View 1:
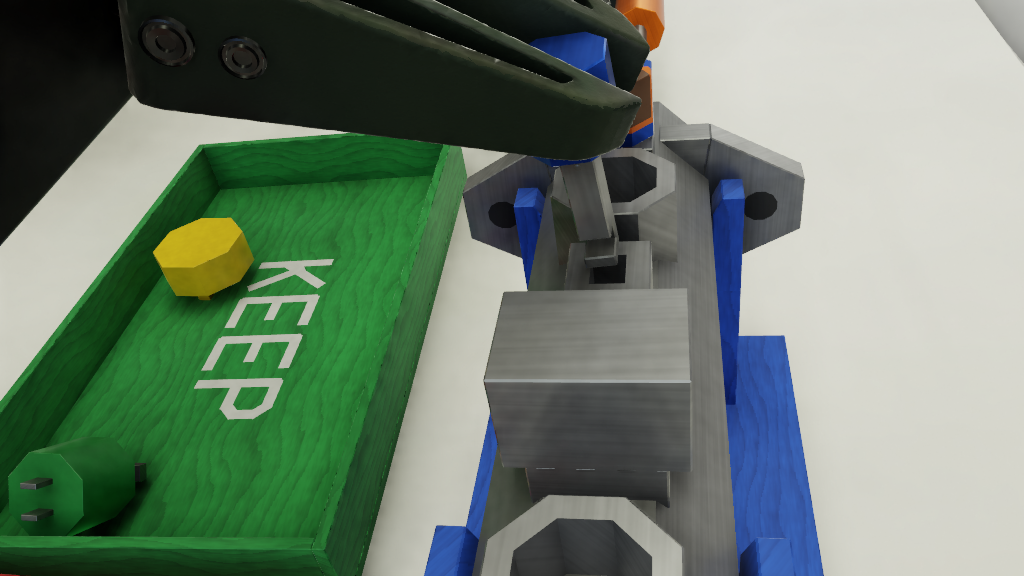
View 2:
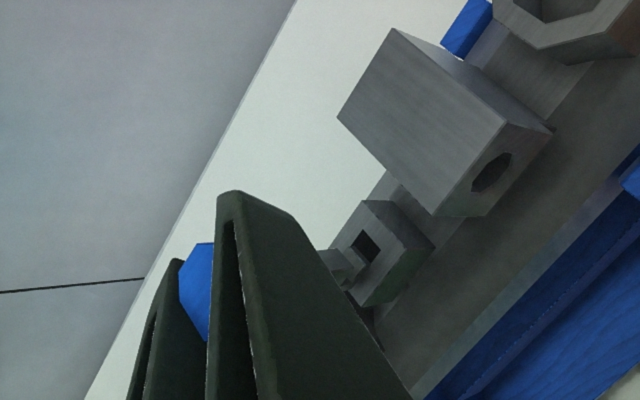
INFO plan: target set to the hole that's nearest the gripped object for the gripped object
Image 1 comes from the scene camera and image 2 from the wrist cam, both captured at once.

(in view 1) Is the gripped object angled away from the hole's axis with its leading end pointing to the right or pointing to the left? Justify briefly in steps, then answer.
Leading end at (602, 253)
30 mm back along its center line: (571, 120)
If it were straight, that would be at (590, 112)
The difference has a component of 20.1 px to the left
At about 5.96 px/mm, that's 20.1 / 5.96 = 3.4 mm
Its tail end leans asin(3.4 / 30) = 7° that way, so its leading end points to the right
Final answer: right

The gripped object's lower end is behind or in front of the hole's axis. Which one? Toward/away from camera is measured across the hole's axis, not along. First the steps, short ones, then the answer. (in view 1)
View 1: leading end at (602, 253), hole at (608, 269)
View 2: leading end at (352, 267), hole at (361, 253)
Let g be the gap along the axis, d the offset away from view 1's camera, and s the offset to the right in view 1
s ≈ -0.7 mm
In view 1 it looks 3.0 mm out along the axis: 0.79 g + 0.62 d = 3.0
In view 2 it looks 2.9 mm across the axis (down is positive): 0.74 d - 0.68 s = 2.9
Solving: g = 1.2 mm, d = 3.3 mm
Final answer: behind

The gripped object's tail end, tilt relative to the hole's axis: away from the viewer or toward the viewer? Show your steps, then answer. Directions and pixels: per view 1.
If it were straight, the gripped object would be seen about 53° from end-on
It's seen about 50° from end-on
Its tail end leans 53 - 50 = 3° toward the viewer, so its leading end points away from the viewer
Final answer: toward
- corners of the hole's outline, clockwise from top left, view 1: (591, 255), (626, 254), (625, 283), (588, 284)
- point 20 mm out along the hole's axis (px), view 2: (297, 258)
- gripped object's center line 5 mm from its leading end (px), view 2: (340, 269)
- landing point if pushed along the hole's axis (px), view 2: (356, 267)
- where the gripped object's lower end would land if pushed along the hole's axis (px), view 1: (603, 259)

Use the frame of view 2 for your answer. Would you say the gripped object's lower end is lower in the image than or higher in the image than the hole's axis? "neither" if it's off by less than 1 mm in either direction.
lower

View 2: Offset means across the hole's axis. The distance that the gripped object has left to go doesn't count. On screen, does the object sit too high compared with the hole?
No
